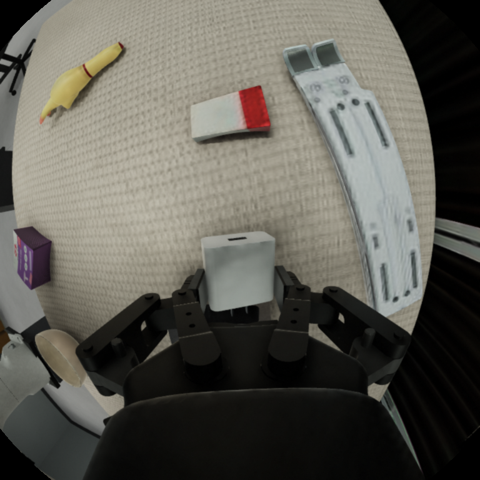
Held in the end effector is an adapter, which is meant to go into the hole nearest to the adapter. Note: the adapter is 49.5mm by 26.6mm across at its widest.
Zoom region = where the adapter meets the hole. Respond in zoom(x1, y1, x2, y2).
zoom(190, 210, 340, 360)
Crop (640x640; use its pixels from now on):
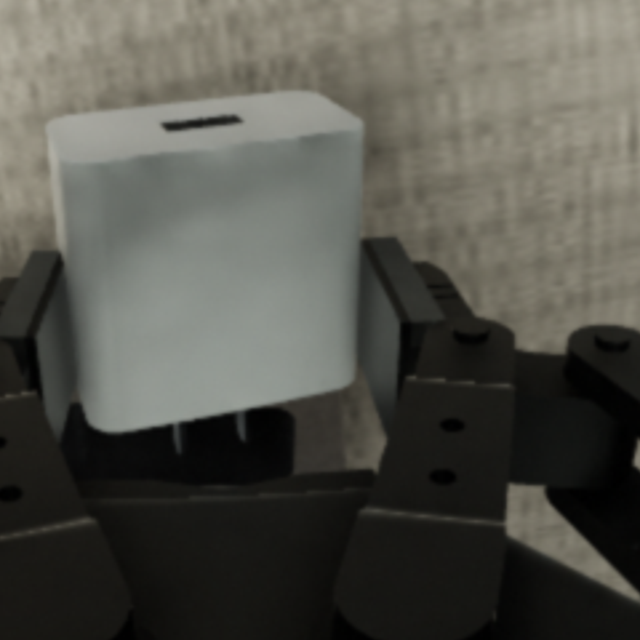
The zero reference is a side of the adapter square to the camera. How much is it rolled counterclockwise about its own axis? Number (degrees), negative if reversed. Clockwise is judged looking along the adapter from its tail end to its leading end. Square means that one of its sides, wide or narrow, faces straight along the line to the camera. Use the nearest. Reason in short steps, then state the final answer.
Across its leading end, its midline runs from [177, 452] to [248, 438]
Square to the camera, that would run from [176, 446] to [249, 443]
So it's rolled about 15° counterclockwise
Final answer: 15
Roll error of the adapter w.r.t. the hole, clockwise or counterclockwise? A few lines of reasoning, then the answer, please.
Across its leading end, its midline runs from [177, 452] to [248, 438]
Matched to the hole, that would run from [176, 443] to [249, 446]
So it's rolled about 22° counterclockwise
Final answer: counterclockwise
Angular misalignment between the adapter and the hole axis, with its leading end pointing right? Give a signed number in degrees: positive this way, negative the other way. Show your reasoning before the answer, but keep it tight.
Leading end at [213, 445]
50 mm back along its center line: [203, 206]
If it were straight, that would be at [201, 200]
The difference has a component of 1.3 px right
At about 5.88 px/mm, that's 1.3 / 5.88 = 0.2 mm
Its tail end leans asin(0.2 / 50) = 0° that way
Final answer: 0
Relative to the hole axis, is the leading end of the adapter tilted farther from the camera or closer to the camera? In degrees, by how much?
farther, 4°
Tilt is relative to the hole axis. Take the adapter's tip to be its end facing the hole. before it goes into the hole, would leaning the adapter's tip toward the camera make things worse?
no
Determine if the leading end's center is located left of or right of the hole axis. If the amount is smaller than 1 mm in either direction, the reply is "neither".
right
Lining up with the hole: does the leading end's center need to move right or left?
left
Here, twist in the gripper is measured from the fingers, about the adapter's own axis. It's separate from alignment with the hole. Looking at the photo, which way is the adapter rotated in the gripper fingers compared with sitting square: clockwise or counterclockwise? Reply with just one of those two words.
counterclockwise
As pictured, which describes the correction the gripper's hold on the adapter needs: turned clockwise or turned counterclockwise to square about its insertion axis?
It needs to be turned clockwise.
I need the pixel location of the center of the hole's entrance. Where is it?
[164, 442]
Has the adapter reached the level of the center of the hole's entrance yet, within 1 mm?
yes
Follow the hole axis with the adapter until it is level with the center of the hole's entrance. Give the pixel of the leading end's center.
[213, 447]
